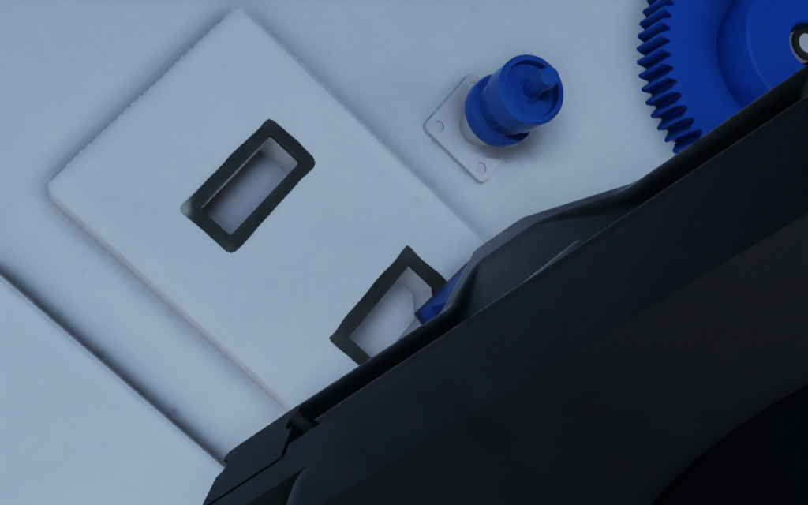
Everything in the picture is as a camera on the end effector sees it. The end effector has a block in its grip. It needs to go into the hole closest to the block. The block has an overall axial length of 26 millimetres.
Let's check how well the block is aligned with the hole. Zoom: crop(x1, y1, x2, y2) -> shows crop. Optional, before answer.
crop(310, 200, 580, 470)
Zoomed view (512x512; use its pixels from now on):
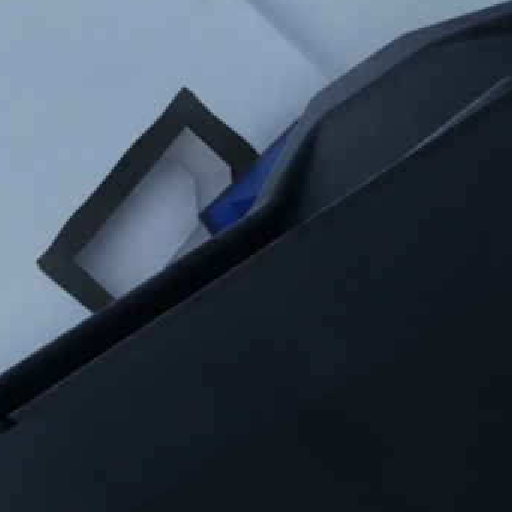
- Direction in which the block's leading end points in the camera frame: [-0.52, 0.16, 0.84]

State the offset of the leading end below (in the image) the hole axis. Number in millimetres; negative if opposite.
-0.2

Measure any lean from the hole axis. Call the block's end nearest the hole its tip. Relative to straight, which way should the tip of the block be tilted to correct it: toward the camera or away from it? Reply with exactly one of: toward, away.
away

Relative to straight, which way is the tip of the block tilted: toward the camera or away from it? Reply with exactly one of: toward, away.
toward
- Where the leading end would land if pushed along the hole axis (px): (256, 200)
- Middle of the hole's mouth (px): (167, 225)
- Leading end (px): (272, 195)

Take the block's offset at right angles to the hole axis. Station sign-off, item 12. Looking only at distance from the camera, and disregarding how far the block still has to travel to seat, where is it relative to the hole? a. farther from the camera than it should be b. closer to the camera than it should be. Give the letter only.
a

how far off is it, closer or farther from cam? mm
farther, 10.0 mm
